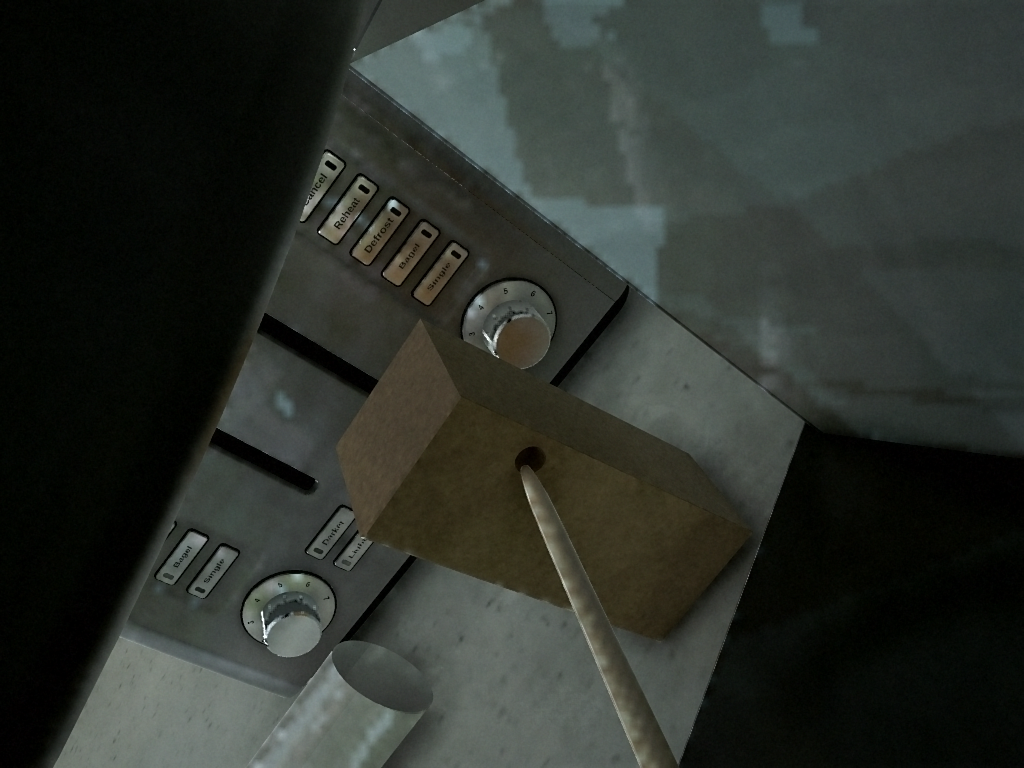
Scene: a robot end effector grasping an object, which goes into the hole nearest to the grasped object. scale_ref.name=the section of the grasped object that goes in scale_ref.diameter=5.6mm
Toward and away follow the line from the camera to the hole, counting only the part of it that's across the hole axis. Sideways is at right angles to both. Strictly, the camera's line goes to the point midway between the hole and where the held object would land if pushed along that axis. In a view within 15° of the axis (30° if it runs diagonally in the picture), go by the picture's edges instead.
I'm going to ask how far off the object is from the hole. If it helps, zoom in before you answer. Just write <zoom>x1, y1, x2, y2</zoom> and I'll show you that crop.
<zoom>480, 430, 590, 540</zoom>
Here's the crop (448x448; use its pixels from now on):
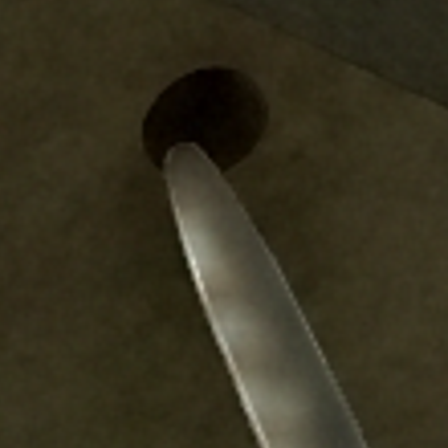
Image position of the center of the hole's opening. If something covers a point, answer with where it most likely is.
(205, 123)
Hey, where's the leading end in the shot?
(181, 153)
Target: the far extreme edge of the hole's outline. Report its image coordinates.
(230, 168)
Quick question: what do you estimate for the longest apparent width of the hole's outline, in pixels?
134
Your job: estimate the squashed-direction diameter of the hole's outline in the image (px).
103
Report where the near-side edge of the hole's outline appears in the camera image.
(179, 77)
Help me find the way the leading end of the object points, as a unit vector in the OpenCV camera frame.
[-0.23, -0.46, 0.86]
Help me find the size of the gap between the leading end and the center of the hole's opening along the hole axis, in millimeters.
1.2
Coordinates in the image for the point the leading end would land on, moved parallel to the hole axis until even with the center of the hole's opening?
(175, 143)
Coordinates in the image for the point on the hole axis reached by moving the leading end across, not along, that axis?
(211, 133)
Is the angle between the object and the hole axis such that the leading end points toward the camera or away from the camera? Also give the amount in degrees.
4° away
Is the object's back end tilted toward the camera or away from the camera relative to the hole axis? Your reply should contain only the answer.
Toward
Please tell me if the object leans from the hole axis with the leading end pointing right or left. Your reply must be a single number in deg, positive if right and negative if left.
3
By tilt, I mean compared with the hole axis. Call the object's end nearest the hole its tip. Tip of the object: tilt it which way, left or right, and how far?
3° to the left
